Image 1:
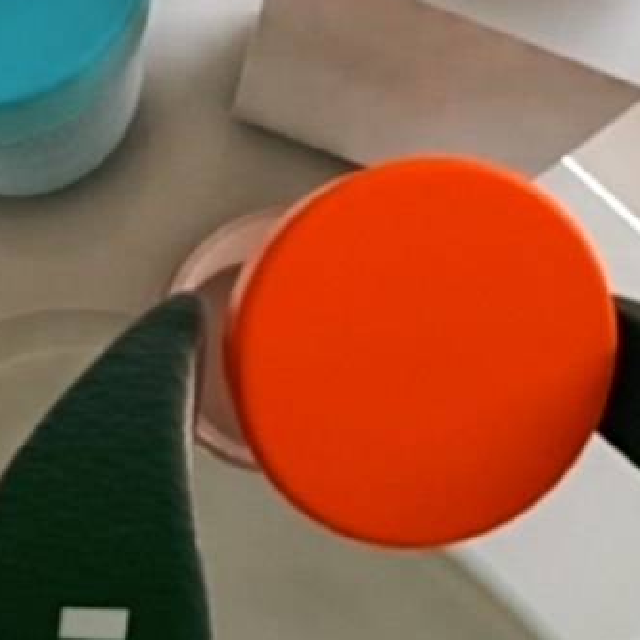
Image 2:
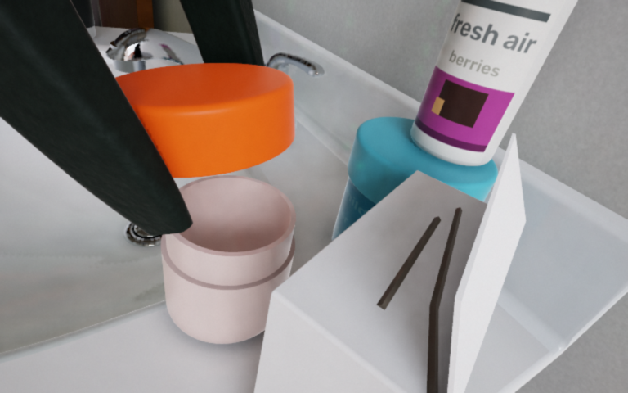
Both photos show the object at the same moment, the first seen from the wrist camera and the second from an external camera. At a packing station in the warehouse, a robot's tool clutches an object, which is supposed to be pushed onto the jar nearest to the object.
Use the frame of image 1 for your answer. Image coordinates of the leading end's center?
[404, 345]

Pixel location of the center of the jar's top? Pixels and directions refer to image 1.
[297, 335]

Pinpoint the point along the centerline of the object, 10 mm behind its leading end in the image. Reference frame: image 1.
[422, 352]

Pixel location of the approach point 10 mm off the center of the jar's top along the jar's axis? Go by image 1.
[306, 330]

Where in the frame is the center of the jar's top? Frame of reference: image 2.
[233, 210]

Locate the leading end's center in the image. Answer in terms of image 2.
[208, 137]

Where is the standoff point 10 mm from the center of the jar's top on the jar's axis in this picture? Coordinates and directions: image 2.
[234, 189]

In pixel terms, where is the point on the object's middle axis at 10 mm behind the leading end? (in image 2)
[202, 105]

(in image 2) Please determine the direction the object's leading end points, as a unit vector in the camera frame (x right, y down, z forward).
[0.00, 0.85, 0.52]

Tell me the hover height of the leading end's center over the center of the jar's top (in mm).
34.8

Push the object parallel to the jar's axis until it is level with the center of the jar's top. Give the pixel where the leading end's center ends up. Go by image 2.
[207, 221]

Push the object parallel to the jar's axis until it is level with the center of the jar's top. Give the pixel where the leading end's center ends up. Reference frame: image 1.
[355, 361]

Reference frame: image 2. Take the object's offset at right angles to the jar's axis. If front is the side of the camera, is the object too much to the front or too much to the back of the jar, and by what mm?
Too much to the front, 7.3 mm.

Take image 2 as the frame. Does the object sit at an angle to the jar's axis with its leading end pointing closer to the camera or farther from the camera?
closer

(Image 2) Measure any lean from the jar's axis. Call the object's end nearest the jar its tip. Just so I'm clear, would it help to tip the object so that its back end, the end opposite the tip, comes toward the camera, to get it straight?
Yes

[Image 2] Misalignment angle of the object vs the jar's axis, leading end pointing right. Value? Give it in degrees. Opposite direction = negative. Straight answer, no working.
10

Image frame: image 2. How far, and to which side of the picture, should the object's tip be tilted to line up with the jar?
10° to the left
